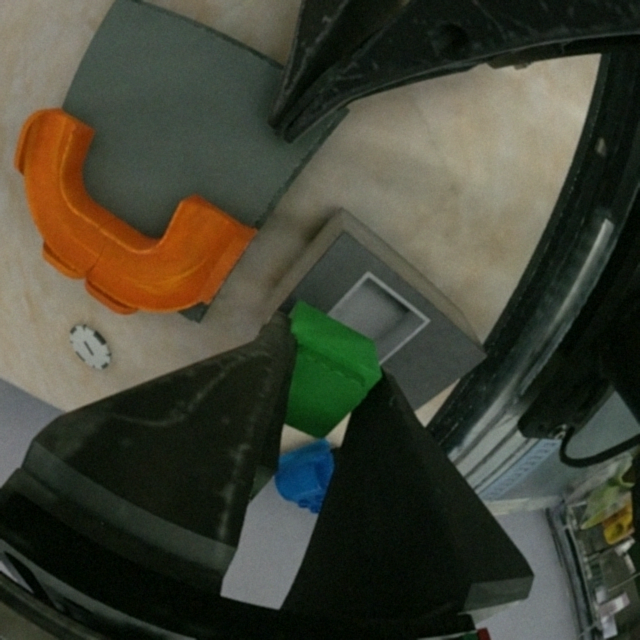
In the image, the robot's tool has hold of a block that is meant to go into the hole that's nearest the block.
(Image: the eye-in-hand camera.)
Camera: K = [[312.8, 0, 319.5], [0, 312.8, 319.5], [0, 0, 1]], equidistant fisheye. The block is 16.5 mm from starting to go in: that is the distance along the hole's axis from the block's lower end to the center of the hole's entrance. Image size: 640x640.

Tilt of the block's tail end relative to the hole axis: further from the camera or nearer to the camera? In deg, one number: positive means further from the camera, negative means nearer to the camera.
-5

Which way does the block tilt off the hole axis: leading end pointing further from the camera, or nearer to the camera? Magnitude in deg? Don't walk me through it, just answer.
Further, 5°

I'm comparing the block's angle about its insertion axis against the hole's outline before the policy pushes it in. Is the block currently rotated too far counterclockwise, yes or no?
Yes.

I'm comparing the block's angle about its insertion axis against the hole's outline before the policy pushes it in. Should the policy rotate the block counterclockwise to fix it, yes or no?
No.
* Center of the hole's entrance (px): [369, 327]
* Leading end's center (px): [313, 353]
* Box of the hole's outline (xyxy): [313, 275, 425, 370]
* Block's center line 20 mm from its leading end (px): [309, 391]
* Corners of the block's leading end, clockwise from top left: [299, 297], [374, 340], [324, 399], [256, 364]
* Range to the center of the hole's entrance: 12.3 cm
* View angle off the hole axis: 35°
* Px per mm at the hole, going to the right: 2.5
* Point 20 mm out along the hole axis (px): [374, 361]
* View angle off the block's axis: 34°
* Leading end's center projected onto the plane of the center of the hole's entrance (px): [316, 327]
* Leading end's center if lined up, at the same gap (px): [373, 354]
